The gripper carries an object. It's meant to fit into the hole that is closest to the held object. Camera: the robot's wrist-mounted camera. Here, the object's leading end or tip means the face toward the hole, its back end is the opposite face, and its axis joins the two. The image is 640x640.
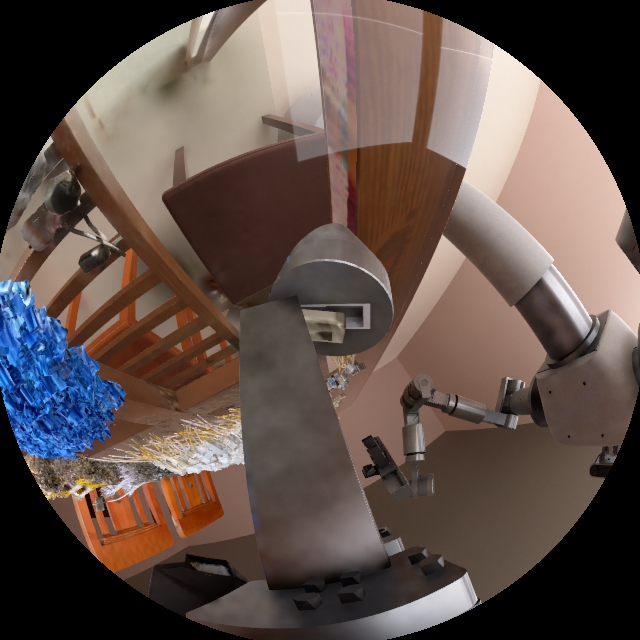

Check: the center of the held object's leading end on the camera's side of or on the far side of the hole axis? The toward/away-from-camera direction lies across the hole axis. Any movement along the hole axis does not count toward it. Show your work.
Leading end at (311, 319), hole at (329, 317)
Gap along the axis ≈ 1.4 mm
Pushed straight in, it lands at (312, 317)
Its miss has a component of 3.5 px away from the camera
Scale that way ≈ 1.69 px/mm
Offset = 3.5 / 1.69 = 2.1 mm
So: far side
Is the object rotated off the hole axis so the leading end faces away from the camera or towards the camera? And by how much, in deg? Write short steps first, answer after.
If it were straight, the object would be seen about 44° from end-on
It's seen about 44° from end-on
Its back end leans 44 - 44 = 0°
So: 0 degrees
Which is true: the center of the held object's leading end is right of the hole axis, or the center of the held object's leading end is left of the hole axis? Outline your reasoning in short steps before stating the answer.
Leading end at (311, 319), hole at (329, 317)
Gap along the axis ≈ 1.4 mm
Pushed straight in, it lands at (312, 317)
Its miss has a component of 16.4 px left
Scale that way ≈ 2.32 px/mm
Offset = 16.4 / 2.32 = 7.1 mm
So: left
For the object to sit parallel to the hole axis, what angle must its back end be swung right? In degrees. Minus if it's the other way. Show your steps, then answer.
Leading end at (311, 319)
10 mm back along its center line: (309, 336)
If it were straight, that would be at (307, 336)
The difference has a component of 1.9 px right
At about 2.5 px/mm, that's 1.9 / 2.5 = 0.8 mm
Its back end leans asin(0.8 / 10) = 5° that way, so its leading end points left
So: -5
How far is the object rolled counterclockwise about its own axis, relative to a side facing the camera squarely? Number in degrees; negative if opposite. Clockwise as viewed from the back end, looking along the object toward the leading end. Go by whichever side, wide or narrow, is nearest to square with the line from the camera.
4
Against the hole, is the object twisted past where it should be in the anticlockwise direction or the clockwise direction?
clockwise
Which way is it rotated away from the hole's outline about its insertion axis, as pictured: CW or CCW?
CW
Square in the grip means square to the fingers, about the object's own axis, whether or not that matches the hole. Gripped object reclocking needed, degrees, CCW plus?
+10°
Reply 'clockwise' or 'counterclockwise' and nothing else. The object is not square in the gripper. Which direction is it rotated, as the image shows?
clockwise
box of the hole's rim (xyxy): [293, 305, 363, 327]
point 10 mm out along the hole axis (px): (326, 334)
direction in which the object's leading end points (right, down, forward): [0.07, -0.69, 0.72]
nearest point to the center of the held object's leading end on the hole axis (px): (328, 319)
